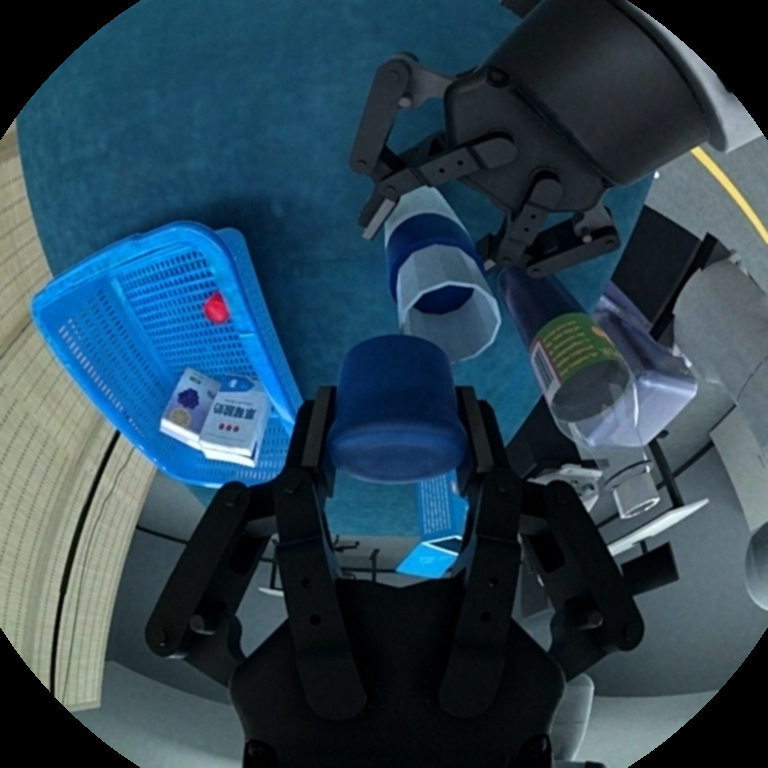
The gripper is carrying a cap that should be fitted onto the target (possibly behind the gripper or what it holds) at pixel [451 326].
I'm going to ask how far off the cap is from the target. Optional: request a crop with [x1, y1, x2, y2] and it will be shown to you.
[180, 170, 530, 520]
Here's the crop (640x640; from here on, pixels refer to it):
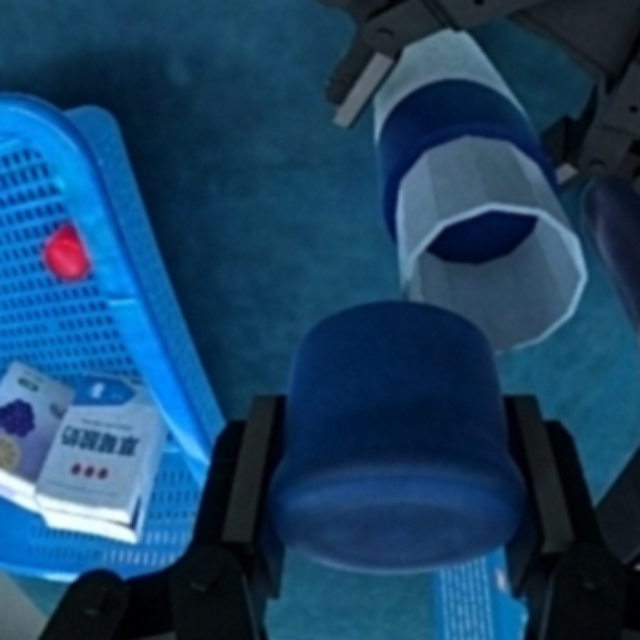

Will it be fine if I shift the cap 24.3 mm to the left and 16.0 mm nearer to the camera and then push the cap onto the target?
Not yet. That move goes the wrong way. Swing the cap's tail end 6° nearer to the camera, pivoting on its leading end. Shift the cap 24.3 mm to the right and 16.0 mm nearer to the camera. Then guide it straight on.
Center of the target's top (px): (496, 286)
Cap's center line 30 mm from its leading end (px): (396, 497)
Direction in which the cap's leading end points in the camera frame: [0.00, -0.80, 0.61]
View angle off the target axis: 38°
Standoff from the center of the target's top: 5.8 mm
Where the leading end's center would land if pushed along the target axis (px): (393, 356)
